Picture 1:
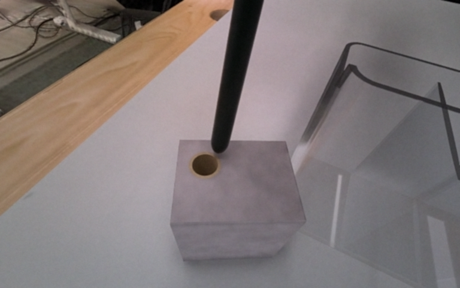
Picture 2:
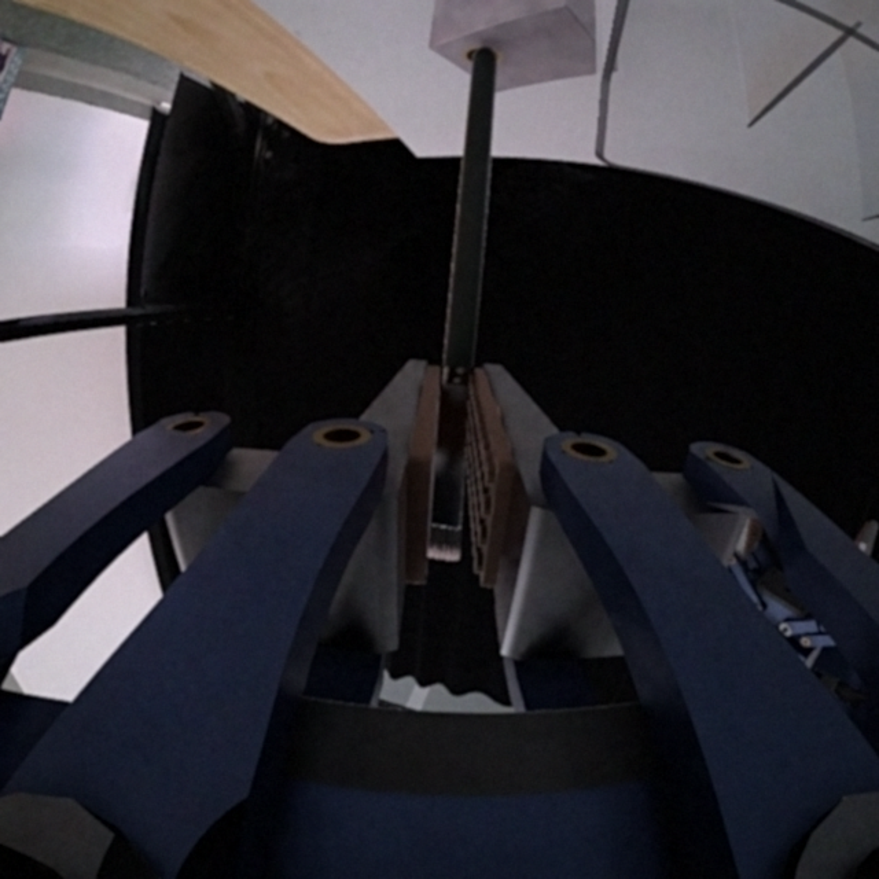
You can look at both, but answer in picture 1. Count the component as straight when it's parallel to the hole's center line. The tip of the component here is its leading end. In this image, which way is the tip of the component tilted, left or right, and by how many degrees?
Left, 6 degrees
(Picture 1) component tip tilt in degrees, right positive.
-6
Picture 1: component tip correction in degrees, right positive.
6
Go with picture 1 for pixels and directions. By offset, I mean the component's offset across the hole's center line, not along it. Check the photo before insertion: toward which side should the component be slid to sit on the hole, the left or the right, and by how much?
The left, 5.2 mm
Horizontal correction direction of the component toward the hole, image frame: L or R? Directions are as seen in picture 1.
L
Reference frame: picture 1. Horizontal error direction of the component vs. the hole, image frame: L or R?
R
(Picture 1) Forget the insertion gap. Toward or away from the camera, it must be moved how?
Toward the camera
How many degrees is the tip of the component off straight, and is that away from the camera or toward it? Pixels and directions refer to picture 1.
8°, toward the camera
